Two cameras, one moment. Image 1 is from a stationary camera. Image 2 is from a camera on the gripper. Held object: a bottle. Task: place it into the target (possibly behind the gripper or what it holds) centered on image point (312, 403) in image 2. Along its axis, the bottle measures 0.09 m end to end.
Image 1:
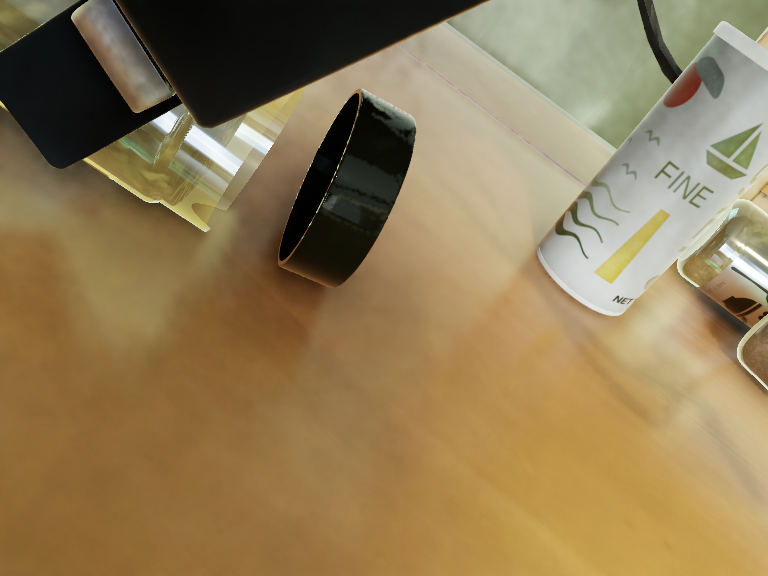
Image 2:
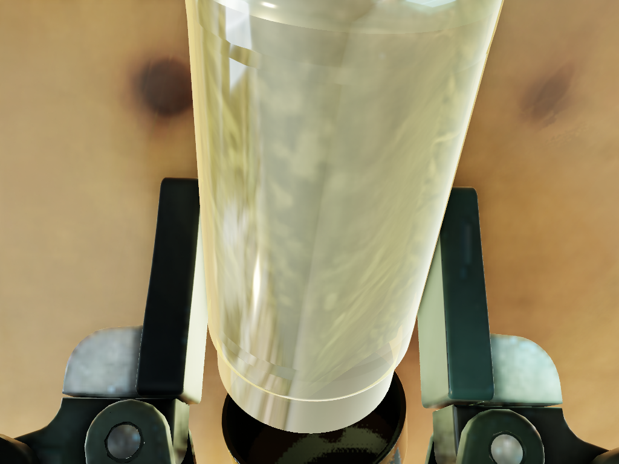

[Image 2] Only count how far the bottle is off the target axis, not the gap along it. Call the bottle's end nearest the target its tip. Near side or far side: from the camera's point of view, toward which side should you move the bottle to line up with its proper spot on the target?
Near side
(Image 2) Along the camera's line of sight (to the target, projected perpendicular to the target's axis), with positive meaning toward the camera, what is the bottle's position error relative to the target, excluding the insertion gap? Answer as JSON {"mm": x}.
{"mm": -2.5}
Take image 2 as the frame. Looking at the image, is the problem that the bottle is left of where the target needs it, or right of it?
It's right of it.
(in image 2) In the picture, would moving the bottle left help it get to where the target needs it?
Yes
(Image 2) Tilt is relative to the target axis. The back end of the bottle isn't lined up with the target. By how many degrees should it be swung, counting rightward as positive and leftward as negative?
-10°
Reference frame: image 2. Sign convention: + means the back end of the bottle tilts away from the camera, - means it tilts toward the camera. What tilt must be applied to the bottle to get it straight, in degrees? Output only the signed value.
+7
